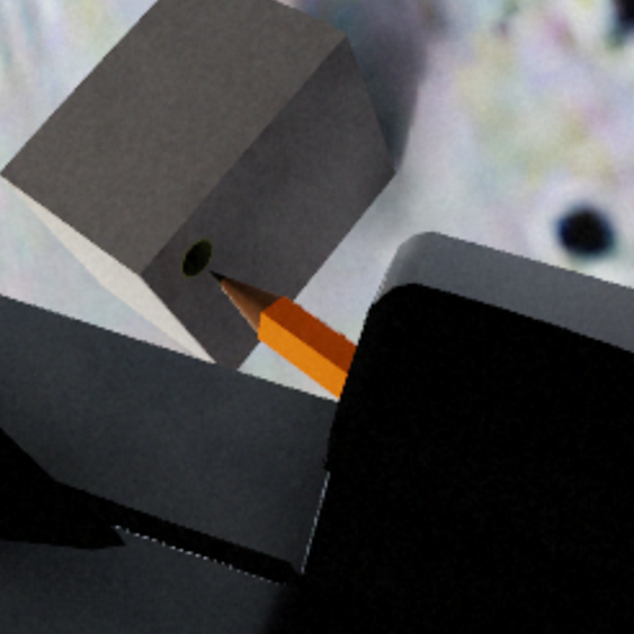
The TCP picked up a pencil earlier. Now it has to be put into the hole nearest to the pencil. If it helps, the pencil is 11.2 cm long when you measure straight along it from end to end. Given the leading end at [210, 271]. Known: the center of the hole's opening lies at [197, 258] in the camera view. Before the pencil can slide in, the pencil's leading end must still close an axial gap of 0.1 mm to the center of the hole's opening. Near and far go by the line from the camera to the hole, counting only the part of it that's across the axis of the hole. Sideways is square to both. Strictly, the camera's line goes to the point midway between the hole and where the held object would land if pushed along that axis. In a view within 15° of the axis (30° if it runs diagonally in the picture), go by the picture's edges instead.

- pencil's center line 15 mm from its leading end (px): [270, 315]
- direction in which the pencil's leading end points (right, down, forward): [-0.60, -0.40, 0.69]
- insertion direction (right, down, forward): [-0.73, -0.47, 0.49]
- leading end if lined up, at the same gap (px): [198, 259]
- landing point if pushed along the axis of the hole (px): [209, 271]
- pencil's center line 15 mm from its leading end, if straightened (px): [284, 322]

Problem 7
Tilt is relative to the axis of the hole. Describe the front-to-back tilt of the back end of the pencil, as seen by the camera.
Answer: Leaning toward the camera

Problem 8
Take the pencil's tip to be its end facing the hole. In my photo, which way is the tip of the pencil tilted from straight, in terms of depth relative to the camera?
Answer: Away from the camera

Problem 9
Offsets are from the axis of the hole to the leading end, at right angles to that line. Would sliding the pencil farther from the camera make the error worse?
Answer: Yes

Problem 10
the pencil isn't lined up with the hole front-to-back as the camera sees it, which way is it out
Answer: back, away from the camera
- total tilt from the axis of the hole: 15 deg
